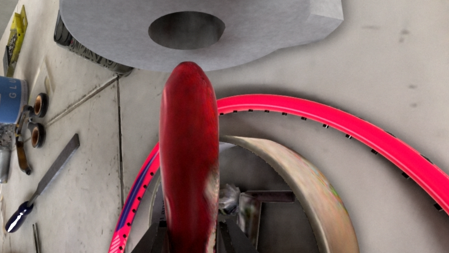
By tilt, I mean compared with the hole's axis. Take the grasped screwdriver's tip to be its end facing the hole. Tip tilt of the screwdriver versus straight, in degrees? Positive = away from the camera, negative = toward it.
-3°
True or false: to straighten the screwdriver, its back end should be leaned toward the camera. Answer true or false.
true
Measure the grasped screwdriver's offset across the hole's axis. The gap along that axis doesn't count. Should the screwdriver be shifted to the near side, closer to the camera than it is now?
Yes
